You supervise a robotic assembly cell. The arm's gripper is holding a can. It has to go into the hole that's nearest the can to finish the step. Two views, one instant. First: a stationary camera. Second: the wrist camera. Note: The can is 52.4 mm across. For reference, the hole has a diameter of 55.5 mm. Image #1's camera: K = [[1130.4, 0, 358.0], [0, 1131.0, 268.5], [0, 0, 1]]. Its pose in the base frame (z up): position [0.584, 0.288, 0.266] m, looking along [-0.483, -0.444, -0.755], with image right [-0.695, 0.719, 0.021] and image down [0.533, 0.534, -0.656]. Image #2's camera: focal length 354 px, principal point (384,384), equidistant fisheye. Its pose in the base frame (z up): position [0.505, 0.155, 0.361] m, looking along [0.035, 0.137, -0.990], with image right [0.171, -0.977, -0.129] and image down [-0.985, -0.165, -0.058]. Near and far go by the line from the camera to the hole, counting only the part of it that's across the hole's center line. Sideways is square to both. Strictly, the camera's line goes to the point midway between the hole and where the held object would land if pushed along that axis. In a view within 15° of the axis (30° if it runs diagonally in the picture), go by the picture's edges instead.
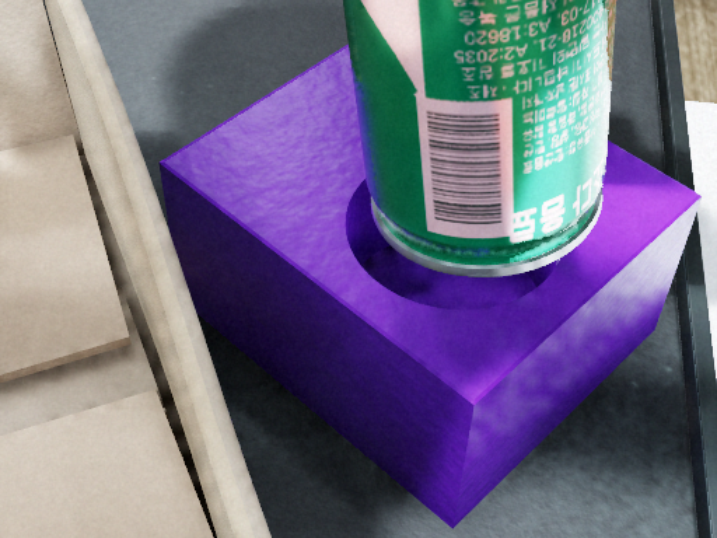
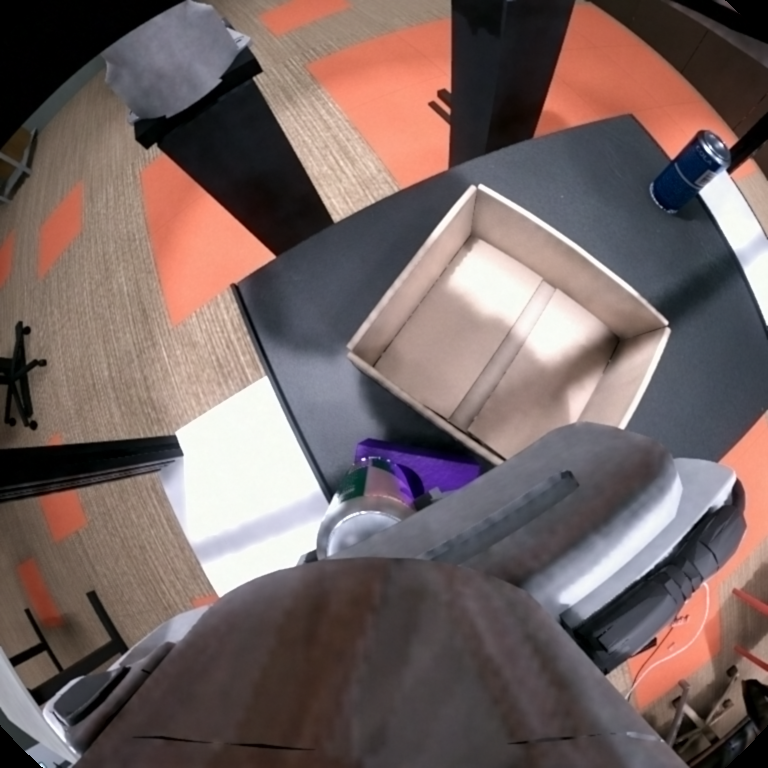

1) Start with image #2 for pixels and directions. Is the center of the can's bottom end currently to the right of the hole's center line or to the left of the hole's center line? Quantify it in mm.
16.1 mm left

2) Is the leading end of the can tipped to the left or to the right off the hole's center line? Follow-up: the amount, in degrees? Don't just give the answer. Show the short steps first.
Leading end at (374,488)
50 mm back along its center line: (373,504)
If it were straight, that would be at (362,504)
The difference has a component of 9.5 px to the right
At about 1.5 px/mm, that's 9.5 / 1.5 = 6.3 mm
Its rear end leans asin(6.3 / 50) = 7° that way, so its leading end points to the left
Answer: 7° left

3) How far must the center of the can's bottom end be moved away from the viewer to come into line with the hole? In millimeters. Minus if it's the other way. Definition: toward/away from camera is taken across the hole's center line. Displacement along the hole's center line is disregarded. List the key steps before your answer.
Image #2: leading end at (374,488), hole at (393,494)
Image #1: leading end at (485,197), hole at (454,224)
Let g be the gap along the axis, d the offset away from image #2's camera, and s the offset to the right in image #2
s ≈ -16.1 mm
In image #2 it looks 1.2 mm out along the axis: 0.27 g + 0.96 d + 0.09 s = 1.2
In image #1 it looks 6.9 mm out along the axis: 0.69 g + 0.44 d + 0.58 s = 6.9
Solving: g = 26.5 mm, d = -4.7 mm
Answer: 4.7

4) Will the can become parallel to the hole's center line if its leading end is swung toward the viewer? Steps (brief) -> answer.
Leading end at (374,488)
50 mm back along its center line: (373,504)
If it were straight, that would be at (362,504)
The difference has a component of 5.1 px toward the viewer
At about 1.4 px/mm, that's 5.1 / 1.4 = 3.6 mm
Its rear end leans asin(3.6 / 50) = 4° that way, so its leading end points away from the viewer
Answer: yes
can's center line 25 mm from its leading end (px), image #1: (482,108)
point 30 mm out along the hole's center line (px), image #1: (465,136)
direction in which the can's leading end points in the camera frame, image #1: [0.10, 0.71, 0.70]
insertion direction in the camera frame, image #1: [-0.02, 0.66, 0.75]
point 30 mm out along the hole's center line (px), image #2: (389,503)
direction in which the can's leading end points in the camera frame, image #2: [-0.02, 0.07, 1.00]
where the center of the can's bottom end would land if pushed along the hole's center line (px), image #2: (379,481)
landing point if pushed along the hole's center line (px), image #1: (473,273)
